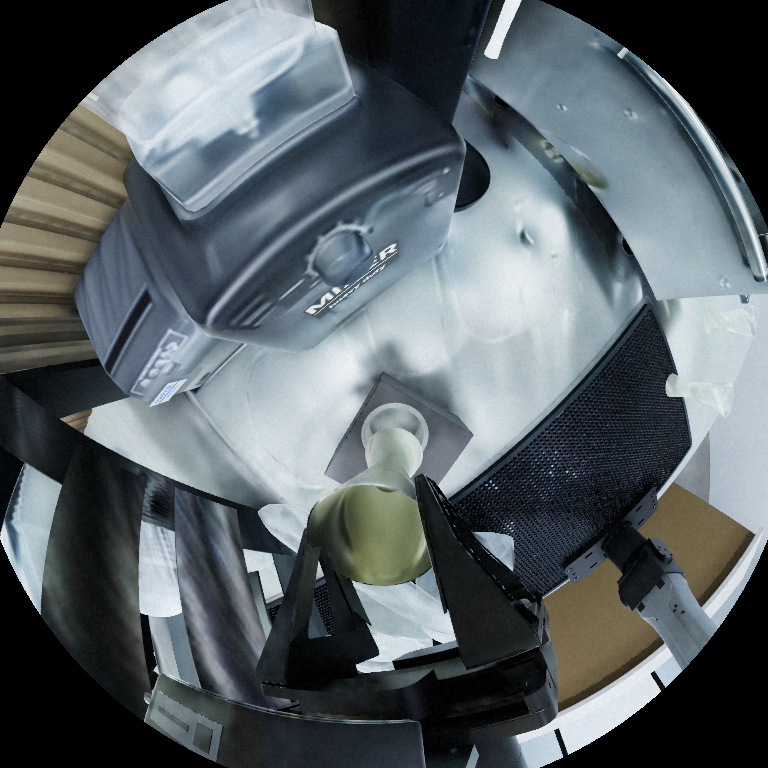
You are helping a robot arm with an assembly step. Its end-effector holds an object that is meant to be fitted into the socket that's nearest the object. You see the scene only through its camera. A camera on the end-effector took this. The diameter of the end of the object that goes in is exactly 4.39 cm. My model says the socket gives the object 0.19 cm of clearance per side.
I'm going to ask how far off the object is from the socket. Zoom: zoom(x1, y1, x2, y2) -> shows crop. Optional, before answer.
zoom(280, 370, 500, 590)
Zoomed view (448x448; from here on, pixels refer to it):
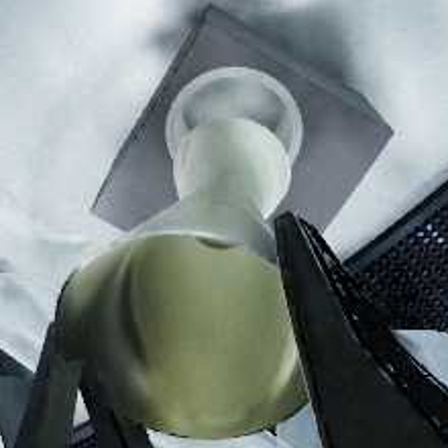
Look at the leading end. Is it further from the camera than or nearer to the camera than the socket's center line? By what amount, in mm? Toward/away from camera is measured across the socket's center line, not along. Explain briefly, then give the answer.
Leading end at [231, 172], socket at [234, 133]
Gap along the axis ≈ 23.2 mm
Pushed straight in, it lands at [230, 150]
Its miss has a component of 16.6 px further from the camera
Scale that way ≈ 2.28 px/mm
Offset = 16.6 / 2.28 = 7.3 mm
Answer: Further, 7.3 mm
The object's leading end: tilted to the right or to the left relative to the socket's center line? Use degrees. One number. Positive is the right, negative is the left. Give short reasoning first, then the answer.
Leading end at [231, 172]
50 mm back along its center line: [215, 240]
If it were straight, that would be at [234, 239]
The difference has a component of 18.7 px to the left
At about 3.42 px/mm, that's 18.7 / 3.42 = 5.5 mm
Its tail end leans asin(5.5 / 50) = 6° that way, so its leading end points to the right
Answer: 6
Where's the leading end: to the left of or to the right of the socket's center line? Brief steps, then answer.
Leading end at [231, 172], socket at [234, 133]
Gap along the axis ≈ 23.2 mm
Pushed straight in, it lands at [230, 150]
Its miss has a component of 4.4 px to the left
Scale that way ≈ 2.45 px/mm
Offset = 4.4 / 2.45 = 1.8 mm
Answer: Left
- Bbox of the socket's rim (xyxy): [175, 76, 292, 186]
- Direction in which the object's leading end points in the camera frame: [0.13, -0.17, 0.98]
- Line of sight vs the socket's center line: 20 degrees
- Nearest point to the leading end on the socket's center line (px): [235, 154]
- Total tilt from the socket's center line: 6 degrees
